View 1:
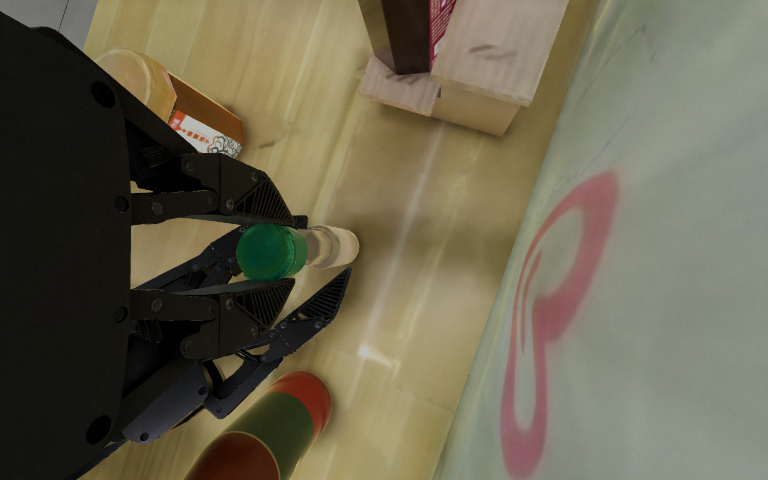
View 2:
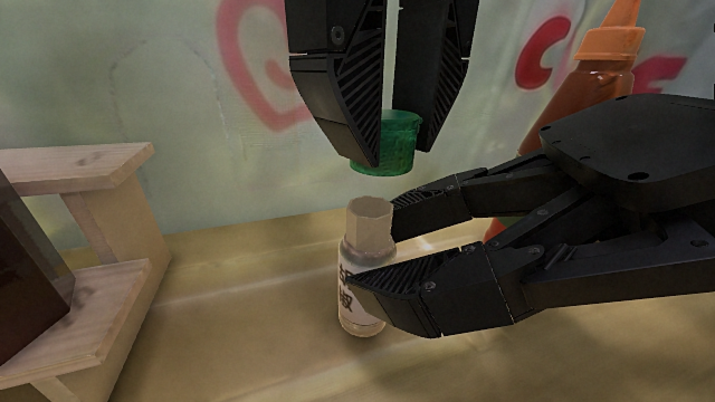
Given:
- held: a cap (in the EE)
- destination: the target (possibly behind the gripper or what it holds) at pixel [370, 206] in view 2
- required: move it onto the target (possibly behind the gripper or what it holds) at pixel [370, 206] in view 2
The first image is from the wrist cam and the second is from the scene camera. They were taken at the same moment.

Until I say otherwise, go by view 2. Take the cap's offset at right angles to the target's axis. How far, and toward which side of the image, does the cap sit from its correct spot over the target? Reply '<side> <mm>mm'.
right 3.9mm
